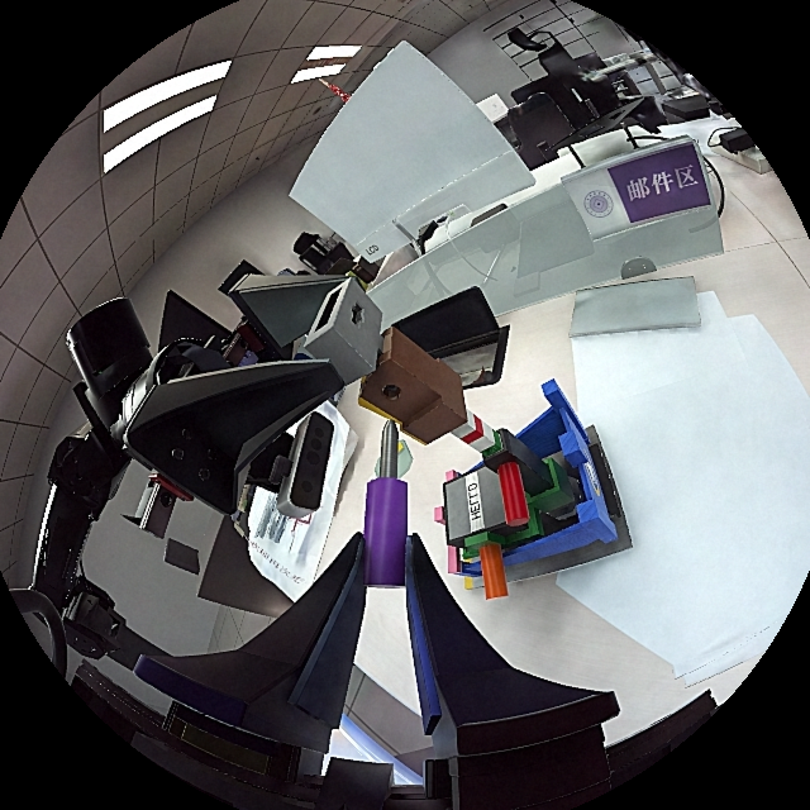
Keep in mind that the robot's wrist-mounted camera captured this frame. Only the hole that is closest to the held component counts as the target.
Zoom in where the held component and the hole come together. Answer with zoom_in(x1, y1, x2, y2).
zoom_in(340, 360, 470, 490)
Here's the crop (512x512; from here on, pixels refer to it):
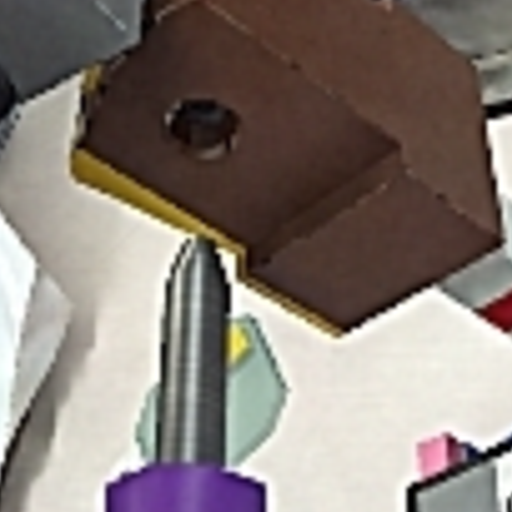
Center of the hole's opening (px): [201, 128]
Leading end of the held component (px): [199, 242]
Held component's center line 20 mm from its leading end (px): [192, 404]
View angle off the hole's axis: 45°
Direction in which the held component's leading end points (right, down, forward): [0.01, -0.78, 0.63]
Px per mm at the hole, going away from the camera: 6.3
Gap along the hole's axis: 10.9 mm
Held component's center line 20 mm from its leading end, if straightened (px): [192, 398]
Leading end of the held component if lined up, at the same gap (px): [197, 202]
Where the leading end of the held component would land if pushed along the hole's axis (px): [203, 169]
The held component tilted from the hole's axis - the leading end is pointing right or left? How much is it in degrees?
0°
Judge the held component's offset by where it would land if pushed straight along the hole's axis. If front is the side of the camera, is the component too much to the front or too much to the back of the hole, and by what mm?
Too much to the back, 6.7 mm.
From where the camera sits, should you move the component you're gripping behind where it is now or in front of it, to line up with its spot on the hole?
In front
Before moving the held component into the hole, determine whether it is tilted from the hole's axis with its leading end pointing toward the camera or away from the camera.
Toward
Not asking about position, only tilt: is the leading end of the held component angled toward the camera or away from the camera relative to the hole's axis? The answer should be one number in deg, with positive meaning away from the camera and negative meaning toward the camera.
-4
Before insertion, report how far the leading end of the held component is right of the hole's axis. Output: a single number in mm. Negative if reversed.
0.5
